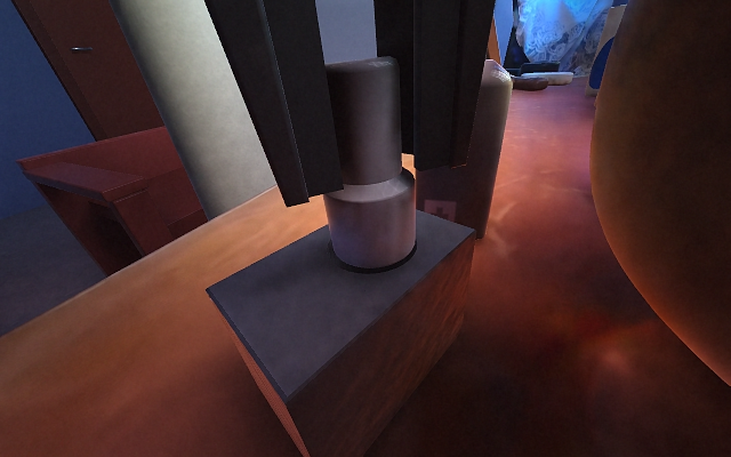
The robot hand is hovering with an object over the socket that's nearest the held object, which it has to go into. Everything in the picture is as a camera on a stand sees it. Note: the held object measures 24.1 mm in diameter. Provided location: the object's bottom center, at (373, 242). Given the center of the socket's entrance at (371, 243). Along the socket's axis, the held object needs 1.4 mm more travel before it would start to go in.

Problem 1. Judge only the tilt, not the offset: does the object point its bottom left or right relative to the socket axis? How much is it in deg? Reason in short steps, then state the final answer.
Bottom at (373, 242)
30 mm back along its center line: (363, 139)
If it were straight, that would be at (365, 139)
The difference has a component of 1.5 px left
At about 4.2 px/mm, that's 1.5 / 4.2 = 0.4 mm
Its upper end leans asin(0.4 / 30) = 1° that way, so its bottom points right
Final answer: Right, 1°
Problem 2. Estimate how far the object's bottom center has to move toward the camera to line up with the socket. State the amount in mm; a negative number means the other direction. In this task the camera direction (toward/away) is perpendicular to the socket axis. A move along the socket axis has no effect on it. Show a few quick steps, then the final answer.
Bottom at (373, 242), socket at (371, 243)
Gap along the axis ≈ 1.4 mm
Pushed straight in, it lands at (374, 246)
Its miss has a component of 3.2 px toward the camera
Scale that way ≈ 1.93 px/mm
Offset = 3.2 / 1.93 = 1.7 mm
Final answer: -1.7
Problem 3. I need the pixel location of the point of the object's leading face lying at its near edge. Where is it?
(376, 269)
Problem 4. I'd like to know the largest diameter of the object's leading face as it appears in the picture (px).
82 px
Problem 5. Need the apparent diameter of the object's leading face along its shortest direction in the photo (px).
47 px
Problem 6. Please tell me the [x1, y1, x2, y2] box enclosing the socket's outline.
[327, 220, 417, 273]
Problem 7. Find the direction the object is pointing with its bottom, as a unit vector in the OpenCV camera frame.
[0.10, 0.84, 0.53]
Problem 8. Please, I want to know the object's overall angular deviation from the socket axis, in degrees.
1°
